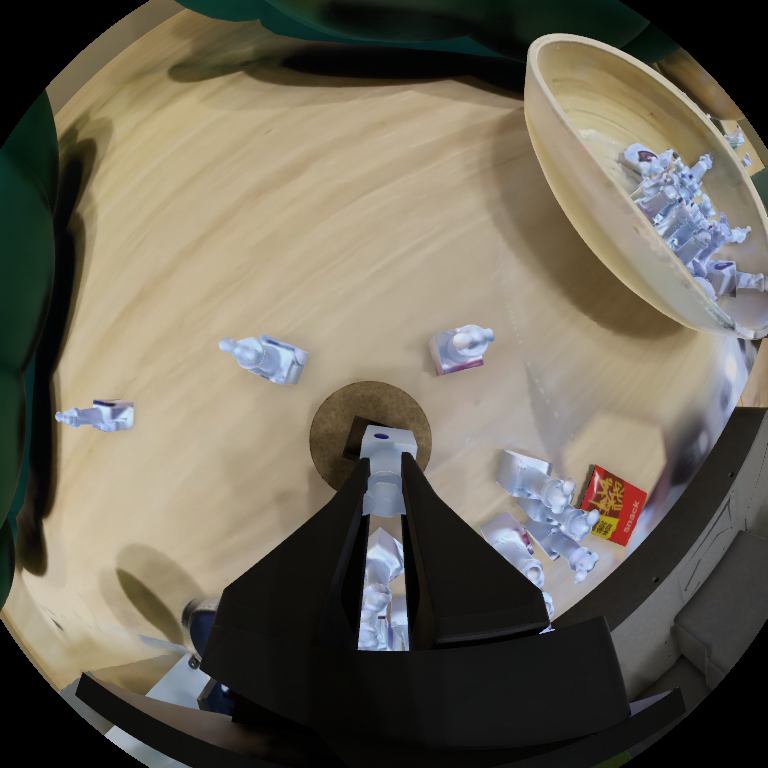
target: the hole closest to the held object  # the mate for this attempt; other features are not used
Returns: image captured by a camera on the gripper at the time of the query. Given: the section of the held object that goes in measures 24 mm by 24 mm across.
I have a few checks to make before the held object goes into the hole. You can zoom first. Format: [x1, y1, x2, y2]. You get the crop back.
[300, 380, 480, 560]
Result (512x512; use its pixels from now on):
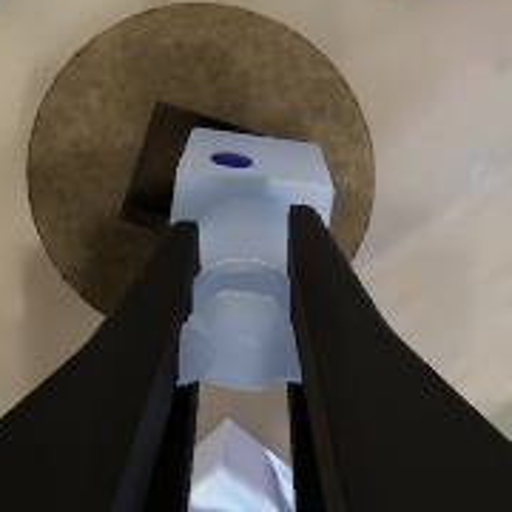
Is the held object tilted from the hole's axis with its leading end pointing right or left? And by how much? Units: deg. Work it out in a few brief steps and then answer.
Leading end at (247,196)
50 mm back along its center line: (243,290)
If it were straight, that would be at (240,265)
The difference has a component of 3.0 px right
At about 7.49 px/mm, that's 3.0 / 7.49 = 0.4 mm
Its rear end leans asin(0.4 / 50) = 0° that way
Answer: 0 degrees
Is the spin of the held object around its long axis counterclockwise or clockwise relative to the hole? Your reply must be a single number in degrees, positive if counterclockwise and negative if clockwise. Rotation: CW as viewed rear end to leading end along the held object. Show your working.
Across its leading end, its midline runs from (184,187) to (310,204)
Matched to the hole, that would run from (187,176) to (307,215)
So it's rolled about 10° counterclockwise
Answer: 10
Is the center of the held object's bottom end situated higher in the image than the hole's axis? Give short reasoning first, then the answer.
Leading end at (247,196), hole at (198,180)
Gap along the axis ≈ 1.8 mm
Pushed straight in, it lands at (247,194)
Its miss has a component of 13.8 px down in the image
Scale that way ≈ 5.12 px/mm
Offset = 13.8 / 5.12 = 2.7 mm
Answer: no
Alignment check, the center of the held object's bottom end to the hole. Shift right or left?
left
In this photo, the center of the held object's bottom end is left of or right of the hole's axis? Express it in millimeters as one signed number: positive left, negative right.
-9.4
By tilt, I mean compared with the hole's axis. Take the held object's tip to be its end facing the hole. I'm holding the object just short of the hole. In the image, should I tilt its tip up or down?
Down
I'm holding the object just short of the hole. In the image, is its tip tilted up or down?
Up
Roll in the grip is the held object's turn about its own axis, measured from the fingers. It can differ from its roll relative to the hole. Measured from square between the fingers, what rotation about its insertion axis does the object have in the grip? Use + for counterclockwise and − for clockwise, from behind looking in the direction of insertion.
-8°
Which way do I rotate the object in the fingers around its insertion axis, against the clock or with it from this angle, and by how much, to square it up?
Against the clock, 8°
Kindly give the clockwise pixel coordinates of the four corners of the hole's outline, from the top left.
(157,99), (280,140), (239,259), (118,218)
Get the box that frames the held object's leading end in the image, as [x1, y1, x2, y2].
[176, 125, 320, 263]
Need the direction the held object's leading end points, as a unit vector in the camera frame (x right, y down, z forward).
[0.02, -0.05, 1.00]
